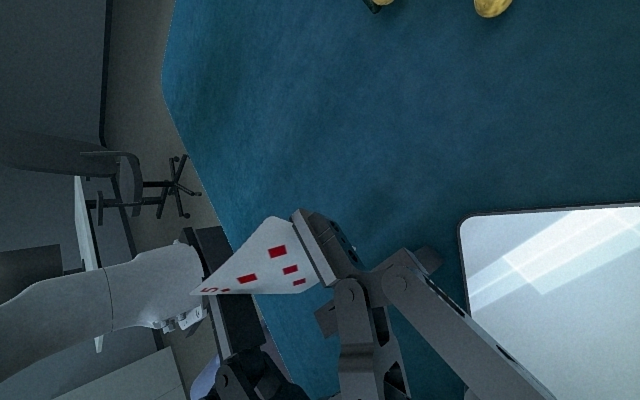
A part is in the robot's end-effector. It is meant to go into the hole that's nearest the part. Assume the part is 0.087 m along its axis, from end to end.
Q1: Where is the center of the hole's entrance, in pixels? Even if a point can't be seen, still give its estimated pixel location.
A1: [361, 290]
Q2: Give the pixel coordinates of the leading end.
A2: [328, 273]
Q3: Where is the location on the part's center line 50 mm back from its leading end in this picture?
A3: [282, 266]
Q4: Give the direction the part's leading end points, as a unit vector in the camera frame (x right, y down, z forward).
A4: [0.52, 0.31, 0.80]
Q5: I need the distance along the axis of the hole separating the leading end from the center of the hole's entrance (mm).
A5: 7 mm
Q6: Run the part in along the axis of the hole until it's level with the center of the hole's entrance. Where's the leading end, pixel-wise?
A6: [332, 273]
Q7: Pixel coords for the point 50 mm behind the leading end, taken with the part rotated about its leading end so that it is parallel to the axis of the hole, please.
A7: [282, 266]
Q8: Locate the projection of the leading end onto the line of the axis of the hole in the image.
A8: [357, 290]
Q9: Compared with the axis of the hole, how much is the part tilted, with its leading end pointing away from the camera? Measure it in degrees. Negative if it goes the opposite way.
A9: -0.3
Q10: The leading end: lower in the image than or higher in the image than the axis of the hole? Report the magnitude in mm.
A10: higher, 9 mm
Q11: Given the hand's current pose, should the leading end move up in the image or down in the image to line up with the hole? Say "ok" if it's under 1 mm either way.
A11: down
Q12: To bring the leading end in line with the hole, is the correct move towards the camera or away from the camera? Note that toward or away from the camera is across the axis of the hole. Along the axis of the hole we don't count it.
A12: towards
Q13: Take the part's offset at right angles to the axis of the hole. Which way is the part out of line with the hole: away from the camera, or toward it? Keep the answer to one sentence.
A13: It is out of line away from the camera.
